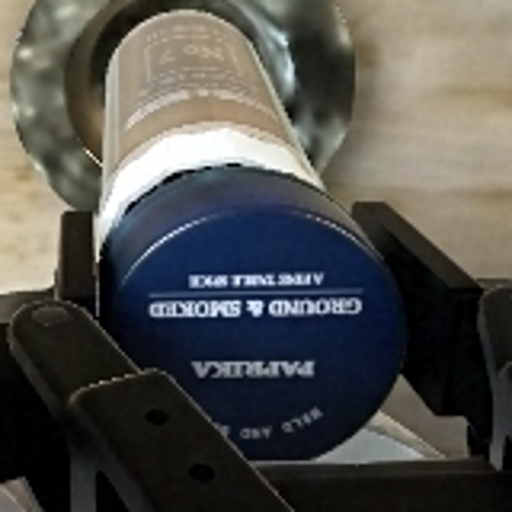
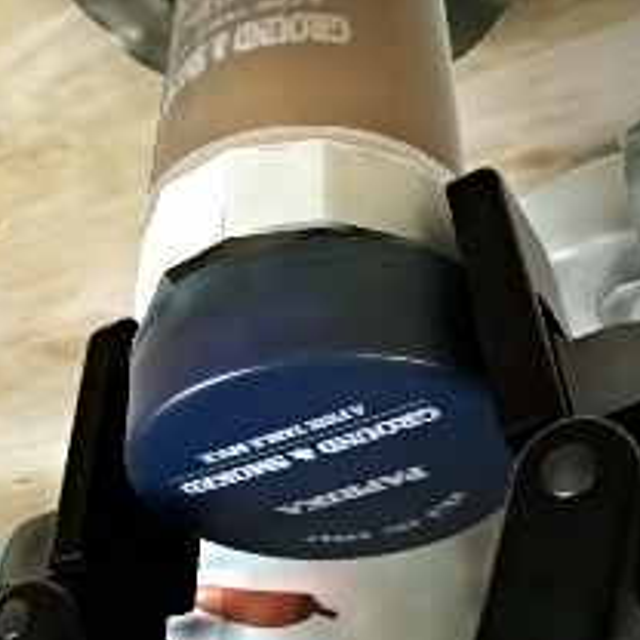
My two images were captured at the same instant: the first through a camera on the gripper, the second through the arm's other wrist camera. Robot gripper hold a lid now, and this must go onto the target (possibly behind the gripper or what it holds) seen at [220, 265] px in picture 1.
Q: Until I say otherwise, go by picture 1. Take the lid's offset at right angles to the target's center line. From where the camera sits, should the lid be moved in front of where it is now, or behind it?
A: in front
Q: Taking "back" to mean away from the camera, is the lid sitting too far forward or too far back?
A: too far back
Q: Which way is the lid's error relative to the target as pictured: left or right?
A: Right
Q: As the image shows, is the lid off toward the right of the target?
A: Yes
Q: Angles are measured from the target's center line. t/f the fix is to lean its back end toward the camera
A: false
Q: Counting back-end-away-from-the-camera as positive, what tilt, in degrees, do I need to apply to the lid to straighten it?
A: 3.3 degrees
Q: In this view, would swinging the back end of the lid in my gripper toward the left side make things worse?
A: No
